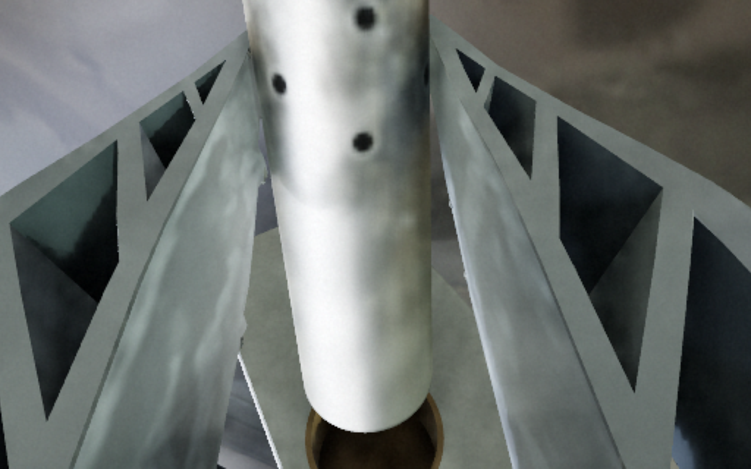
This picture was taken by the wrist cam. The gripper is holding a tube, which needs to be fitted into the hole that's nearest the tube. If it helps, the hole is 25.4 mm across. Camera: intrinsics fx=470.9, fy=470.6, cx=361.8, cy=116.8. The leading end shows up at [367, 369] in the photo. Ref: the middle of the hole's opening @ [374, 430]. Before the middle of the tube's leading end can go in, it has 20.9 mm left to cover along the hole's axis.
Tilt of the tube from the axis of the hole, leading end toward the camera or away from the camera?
Toward
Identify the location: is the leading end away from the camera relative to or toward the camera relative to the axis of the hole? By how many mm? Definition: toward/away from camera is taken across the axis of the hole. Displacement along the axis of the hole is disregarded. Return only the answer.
Away, 0.3 mm
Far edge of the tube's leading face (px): [362, 319]
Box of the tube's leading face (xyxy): [303, 319, 432, 433]
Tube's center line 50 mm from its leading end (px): [346, 112]
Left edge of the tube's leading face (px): [303, 376]
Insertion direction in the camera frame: [0.07, 0.85, 0.52]
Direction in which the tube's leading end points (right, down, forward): [0.06, 0.92, 0.39]
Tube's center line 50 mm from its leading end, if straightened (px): [343, 138]
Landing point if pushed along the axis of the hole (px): [373, 428]
